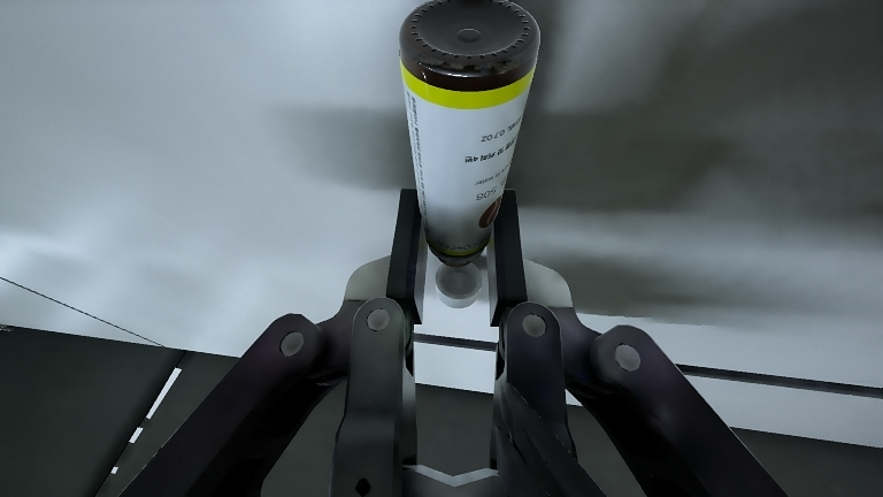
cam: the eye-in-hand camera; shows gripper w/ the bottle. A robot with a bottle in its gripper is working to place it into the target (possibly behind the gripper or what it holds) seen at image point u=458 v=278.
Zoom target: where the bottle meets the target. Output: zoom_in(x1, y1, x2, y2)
zoom_in(270, 60, 550, 340)
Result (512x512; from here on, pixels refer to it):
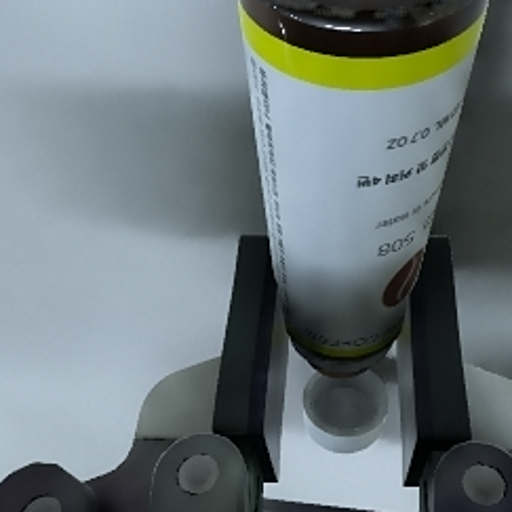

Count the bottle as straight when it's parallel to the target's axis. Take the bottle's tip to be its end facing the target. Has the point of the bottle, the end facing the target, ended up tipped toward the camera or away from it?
Away from it

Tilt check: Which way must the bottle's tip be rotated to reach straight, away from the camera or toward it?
The tip must be rotated 7° toward the camera.

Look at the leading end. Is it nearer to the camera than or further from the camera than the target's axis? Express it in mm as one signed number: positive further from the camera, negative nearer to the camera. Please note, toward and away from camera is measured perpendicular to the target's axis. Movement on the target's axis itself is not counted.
-2

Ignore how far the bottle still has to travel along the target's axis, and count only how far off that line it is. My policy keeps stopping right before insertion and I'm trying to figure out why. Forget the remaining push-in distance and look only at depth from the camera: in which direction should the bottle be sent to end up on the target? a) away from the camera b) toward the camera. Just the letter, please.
a

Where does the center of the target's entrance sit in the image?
(345, 398)

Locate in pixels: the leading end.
(340, 344)

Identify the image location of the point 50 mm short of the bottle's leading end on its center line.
(351, 161)

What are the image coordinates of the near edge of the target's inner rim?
(343, 430)

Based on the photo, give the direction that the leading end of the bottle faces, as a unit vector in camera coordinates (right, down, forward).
[0.01, 0.48, 0.88]

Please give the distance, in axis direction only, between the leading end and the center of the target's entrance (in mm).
26 mm

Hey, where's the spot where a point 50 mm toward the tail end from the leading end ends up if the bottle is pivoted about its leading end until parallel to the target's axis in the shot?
(352, 129)

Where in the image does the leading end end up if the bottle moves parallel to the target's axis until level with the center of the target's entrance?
(337, 406)
